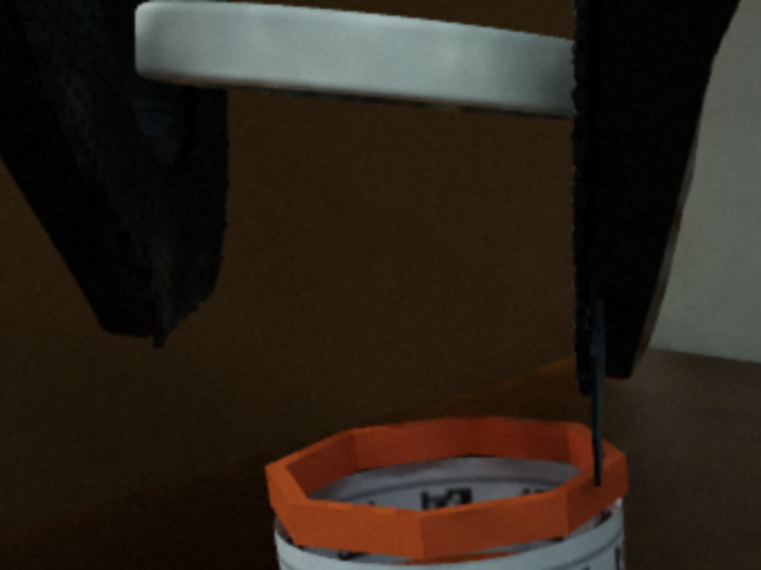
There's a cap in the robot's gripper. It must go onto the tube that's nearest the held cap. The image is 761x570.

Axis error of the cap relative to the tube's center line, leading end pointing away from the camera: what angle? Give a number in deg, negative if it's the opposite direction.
-5
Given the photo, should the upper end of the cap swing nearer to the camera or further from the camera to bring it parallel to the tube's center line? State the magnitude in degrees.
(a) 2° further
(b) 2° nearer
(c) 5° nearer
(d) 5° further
c
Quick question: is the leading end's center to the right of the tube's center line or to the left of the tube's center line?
Left
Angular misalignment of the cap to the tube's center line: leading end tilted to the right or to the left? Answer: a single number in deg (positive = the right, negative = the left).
-7
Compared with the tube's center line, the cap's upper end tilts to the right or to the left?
Right
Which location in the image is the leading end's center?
x=387, y=101
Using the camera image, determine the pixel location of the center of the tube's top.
x=446, y=460
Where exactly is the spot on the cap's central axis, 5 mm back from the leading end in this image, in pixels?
x=388, y=30
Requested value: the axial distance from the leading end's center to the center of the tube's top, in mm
28.0 mm
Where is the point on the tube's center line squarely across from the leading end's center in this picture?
x=411, y=99
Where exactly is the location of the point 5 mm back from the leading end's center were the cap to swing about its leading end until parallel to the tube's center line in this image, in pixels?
x=379, y=30
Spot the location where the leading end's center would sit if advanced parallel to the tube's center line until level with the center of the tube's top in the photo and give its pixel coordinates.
x=424, y=466
